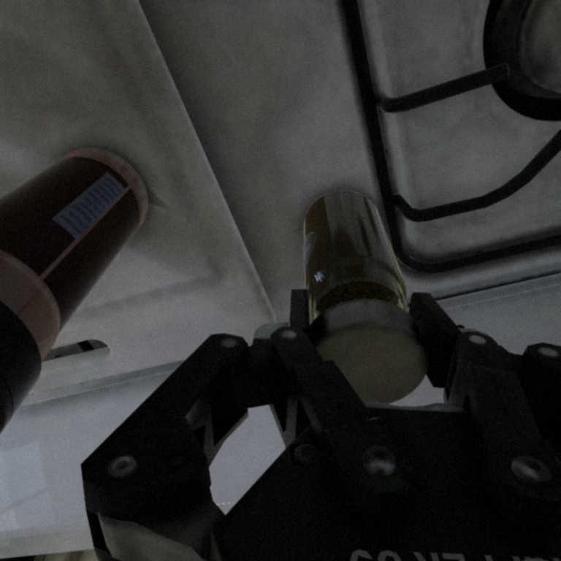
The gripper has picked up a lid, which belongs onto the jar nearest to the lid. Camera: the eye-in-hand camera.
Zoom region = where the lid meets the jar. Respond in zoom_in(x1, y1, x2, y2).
zoom_in(270, 210, 440, 380)
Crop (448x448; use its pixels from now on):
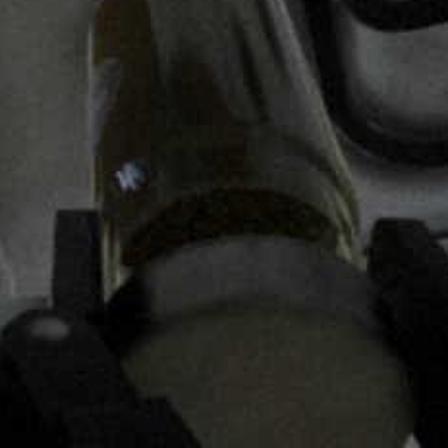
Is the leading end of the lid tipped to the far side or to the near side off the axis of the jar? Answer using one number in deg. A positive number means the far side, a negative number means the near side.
1
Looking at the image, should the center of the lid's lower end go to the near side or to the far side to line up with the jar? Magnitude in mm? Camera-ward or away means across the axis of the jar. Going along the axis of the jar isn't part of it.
4.6 mm to the near side
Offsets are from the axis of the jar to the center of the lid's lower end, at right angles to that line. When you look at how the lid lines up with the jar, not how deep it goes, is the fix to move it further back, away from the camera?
No
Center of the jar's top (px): x=232, y=283
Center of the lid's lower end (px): x=241, y=354
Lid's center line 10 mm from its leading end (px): x=249, y=402
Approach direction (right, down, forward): [0.05, -0.57, 0.82]
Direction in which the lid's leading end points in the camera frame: [0.06, -0.56, 0.83]
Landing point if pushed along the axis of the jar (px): x=233, y=305
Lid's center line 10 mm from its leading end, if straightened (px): x=249, y=402
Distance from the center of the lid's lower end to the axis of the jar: 4.6 mm
